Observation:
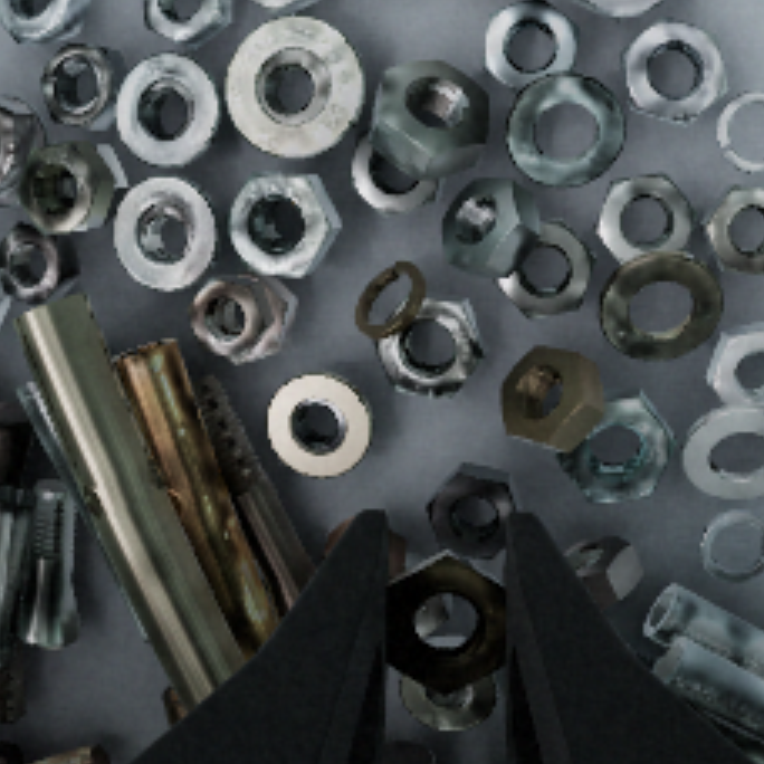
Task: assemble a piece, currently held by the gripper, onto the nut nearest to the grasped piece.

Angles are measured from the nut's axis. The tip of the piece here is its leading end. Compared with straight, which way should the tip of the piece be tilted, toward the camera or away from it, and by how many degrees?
Toward the camera, 19°

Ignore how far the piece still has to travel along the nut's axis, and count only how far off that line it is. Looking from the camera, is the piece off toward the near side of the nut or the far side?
Far side
